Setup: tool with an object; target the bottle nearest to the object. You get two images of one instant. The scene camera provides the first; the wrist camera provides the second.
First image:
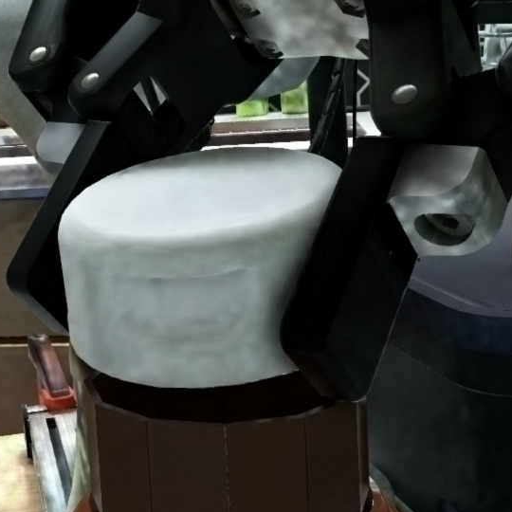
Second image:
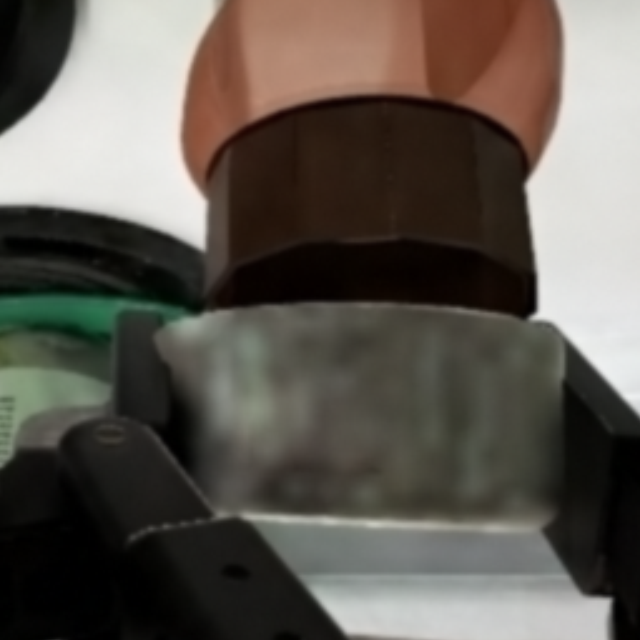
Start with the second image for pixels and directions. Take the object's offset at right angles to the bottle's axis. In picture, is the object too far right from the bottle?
No
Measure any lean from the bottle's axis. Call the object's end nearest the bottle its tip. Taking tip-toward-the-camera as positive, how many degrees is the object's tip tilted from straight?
11.5 degrees
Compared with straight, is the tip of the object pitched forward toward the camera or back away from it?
The tip is pitched forward toward the camera.
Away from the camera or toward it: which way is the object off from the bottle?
toward
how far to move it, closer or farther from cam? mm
farther, 7.8 mm
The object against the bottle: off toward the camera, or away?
toward the camera
